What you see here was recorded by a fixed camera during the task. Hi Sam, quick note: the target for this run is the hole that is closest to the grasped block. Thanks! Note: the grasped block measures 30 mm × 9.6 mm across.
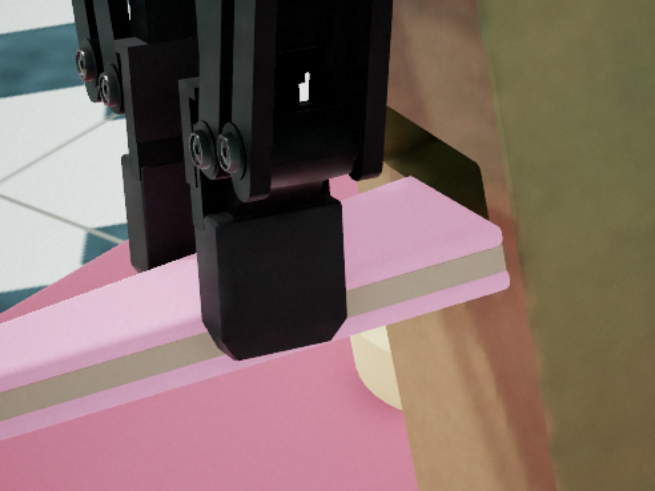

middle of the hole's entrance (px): [429, 163]
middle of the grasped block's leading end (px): [462, 228]
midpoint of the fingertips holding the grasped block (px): [236, 313]
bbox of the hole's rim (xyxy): [369, 94, 491, 236]
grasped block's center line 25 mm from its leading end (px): [303, 280]
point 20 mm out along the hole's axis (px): [313, 212]
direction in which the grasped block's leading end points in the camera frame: [0.90, -0.29, 0.33]
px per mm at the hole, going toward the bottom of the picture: 6.7
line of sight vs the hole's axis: 67°
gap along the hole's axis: 0.49 cm
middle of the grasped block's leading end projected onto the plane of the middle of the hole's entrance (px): [490, 216]

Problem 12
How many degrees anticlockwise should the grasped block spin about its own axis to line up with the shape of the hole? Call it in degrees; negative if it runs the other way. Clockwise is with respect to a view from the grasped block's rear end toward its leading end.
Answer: -8

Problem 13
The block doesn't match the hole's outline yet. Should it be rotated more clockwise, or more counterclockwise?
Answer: It should be rotated more clockwise.

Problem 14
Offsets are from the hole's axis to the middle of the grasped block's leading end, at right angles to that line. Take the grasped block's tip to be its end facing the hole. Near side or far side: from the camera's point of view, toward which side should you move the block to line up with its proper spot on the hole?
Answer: Far side

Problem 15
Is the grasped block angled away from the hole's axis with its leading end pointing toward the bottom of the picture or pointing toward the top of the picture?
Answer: down

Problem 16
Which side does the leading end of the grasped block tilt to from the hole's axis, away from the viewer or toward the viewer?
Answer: toward

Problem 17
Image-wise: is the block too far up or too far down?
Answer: Too far down

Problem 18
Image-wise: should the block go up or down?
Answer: Up
